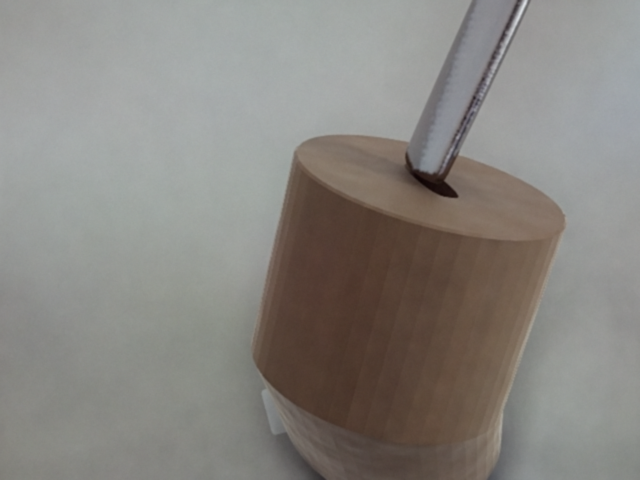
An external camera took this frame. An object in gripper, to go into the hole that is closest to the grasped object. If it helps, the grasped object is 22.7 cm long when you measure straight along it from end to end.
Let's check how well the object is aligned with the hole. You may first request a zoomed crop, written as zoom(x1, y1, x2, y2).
zoom(300, 10, 580, 290)
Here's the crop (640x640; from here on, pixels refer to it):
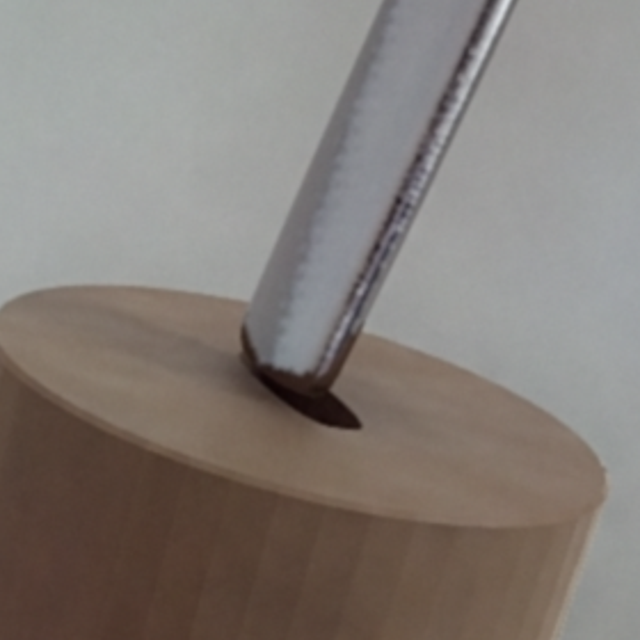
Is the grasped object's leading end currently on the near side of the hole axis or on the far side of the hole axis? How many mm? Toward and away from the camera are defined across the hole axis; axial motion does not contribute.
Near side, 1.8 mm
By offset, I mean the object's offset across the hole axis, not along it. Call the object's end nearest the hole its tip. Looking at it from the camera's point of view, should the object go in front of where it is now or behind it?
behind
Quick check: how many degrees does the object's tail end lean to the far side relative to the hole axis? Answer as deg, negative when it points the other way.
5
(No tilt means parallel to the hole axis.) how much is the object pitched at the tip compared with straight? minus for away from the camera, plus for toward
+5°
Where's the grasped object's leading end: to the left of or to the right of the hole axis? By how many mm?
Left, 2.5 mm
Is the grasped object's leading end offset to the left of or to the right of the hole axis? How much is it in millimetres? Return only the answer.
Left, 2.5 mm
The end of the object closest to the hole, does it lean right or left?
It leans left.
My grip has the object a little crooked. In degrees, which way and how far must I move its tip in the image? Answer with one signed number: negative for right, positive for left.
-9°
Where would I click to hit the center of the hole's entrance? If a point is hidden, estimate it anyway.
[298, 389]
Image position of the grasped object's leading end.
[276, 373]
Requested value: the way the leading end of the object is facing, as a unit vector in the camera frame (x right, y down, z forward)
[-0.38, 0.88, 0.29]
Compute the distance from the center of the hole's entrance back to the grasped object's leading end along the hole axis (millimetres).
1.5 mm
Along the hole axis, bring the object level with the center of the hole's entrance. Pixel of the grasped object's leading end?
[272, 387]
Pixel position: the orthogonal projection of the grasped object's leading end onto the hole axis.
[302, 374]
